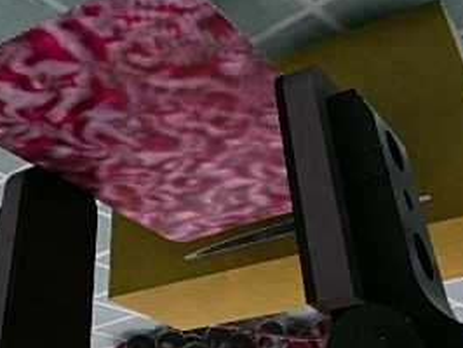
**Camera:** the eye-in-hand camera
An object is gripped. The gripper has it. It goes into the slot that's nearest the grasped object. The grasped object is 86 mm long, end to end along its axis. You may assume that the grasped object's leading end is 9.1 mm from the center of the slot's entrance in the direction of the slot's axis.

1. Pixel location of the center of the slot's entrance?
(296, 225)
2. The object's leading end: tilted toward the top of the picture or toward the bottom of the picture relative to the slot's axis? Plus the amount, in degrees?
0 deg
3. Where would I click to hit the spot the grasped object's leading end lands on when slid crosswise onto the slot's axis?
(279, 213)
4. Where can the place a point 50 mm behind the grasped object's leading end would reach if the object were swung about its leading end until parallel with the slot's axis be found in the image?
(158, 127)
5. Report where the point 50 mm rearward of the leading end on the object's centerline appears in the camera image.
(156, 129)
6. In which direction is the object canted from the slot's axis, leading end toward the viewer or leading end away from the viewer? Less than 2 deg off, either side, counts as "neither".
neither
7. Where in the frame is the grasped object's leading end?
(278, 215)
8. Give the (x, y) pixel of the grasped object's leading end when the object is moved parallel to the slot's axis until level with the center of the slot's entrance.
(295, 228)
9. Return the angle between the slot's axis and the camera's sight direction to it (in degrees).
31 deg
